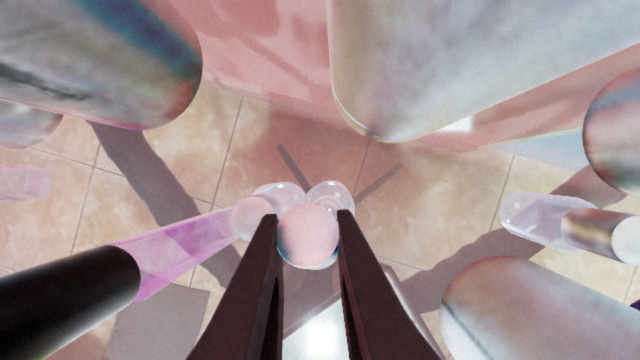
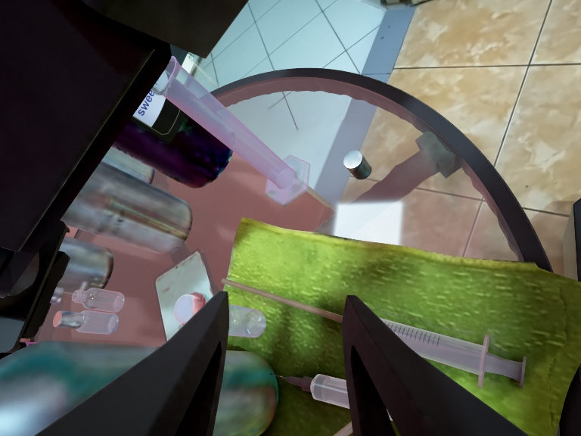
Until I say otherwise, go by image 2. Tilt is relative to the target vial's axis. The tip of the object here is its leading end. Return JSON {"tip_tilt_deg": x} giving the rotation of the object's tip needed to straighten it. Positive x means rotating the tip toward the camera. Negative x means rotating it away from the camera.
{"tip_tilt_deg": -19.8}
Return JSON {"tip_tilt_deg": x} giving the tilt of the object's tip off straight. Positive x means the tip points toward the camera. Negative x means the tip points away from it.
{"tip_tilt_deg": 19.8}
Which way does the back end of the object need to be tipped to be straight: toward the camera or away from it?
The back end needs to be tipped toward the camera.
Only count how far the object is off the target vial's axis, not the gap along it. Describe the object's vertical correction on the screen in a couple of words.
Move it up
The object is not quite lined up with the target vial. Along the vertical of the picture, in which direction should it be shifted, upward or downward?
Upward
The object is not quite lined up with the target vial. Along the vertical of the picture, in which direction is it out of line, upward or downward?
Downward
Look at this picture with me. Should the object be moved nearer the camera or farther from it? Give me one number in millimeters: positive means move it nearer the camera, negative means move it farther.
-6.4 mm
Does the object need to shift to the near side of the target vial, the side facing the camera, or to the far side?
far
